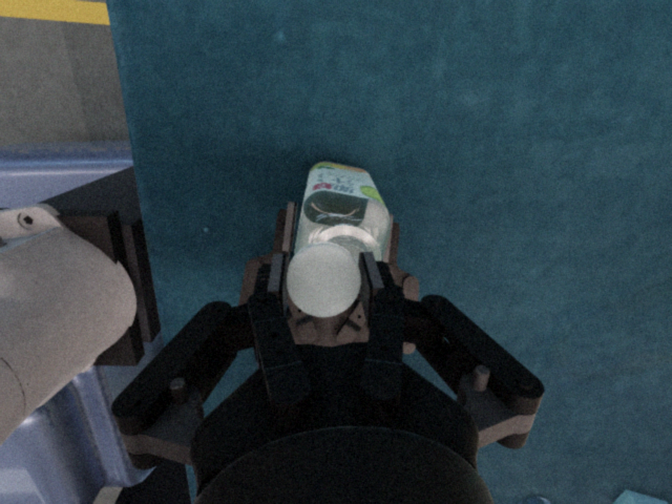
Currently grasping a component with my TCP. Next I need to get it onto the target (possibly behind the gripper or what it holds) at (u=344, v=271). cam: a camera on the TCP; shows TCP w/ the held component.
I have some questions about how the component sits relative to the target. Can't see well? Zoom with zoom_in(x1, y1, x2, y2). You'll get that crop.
zoom_in(220, 180, 420, 380)
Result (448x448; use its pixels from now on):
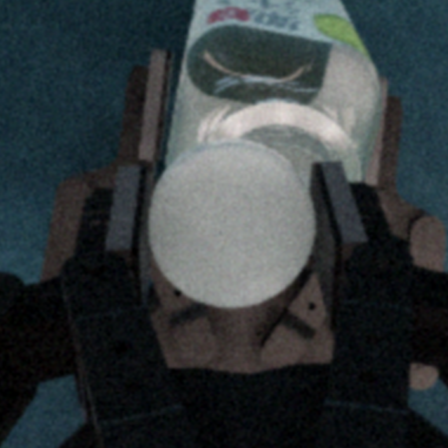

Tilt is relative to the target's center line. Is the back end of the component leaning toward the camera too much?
Yes

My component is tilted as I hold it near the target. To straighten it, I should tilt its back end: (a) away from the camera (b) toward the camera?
a

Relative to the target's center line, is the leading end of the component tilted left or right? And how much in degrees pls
3 deg left

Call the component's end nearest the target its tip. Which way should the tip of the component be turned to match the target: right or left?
Right

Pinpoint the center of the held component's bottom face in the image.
[230, 218]

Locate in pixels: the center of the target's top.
[278, 204]

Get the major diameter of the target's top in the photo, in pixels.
132

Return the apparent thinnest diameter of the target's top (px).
117

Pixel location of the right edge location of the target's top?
[345, 202]

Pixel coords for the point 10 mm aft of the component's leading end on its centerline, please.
[232, 226]

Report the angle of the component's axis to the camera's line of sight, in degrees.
11

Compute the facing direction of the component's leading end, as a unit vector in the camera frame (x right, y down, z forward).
[-0.07, -0.12, 0.99]

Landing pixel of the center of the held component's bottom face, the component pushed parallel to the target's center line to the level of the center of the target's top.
[230, 208]

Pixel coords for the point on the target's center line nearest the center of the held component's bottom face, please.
[279, 214]
